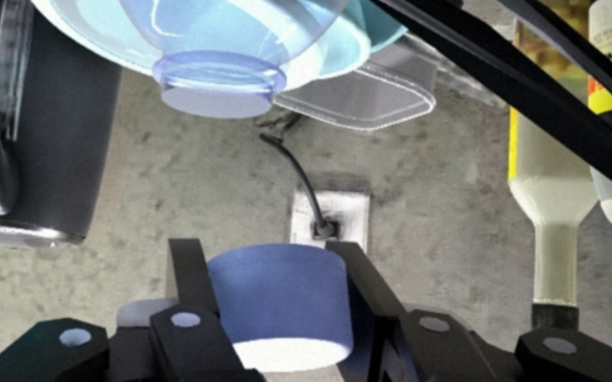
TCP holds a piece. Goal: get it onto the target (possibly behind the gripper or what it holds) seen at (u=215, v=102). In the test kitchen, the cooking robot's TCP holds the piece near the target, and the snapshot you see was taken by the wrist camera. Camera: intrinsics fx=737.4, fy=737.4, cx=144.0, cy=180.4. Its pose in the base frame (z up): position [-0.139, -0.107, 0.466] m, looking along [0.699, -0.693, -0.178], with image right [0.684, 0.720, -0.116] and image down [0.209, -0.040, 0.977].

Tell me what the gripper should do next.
Swing the piece's tail end 8° left and 16° away from the camera, pivoting on its leading end. Move the piece 15.7 mm left and 1.6 mm away from the camera. Then slide it straight on.

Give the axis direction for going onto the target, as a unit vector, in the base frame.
[0.00, 0.00, -1.00]

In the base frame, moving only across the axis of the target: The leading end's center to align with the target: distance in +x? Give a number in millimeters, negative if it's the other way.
-8.2

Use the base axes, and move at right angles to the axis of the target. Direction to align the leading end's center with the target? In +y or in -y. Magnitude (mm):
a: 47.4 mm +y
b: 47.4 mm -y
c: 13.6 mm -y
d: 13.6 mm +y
c

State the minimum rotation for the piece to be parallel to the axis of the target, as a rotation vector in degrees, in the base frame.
[16, 8, 0]
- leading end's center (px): [272, 269]
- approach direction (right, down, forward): [0.12, -0.98, 0.18]
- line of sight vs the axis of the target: 73°
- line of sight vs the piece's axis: 70°
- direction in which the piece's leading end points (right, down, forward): [0.01, -0.89, 0.46]
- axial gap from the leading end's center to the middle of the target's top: 36.3 mm
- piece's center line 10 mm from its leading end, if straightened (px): [268, 317]
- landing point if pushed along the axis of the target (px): [286, 106]
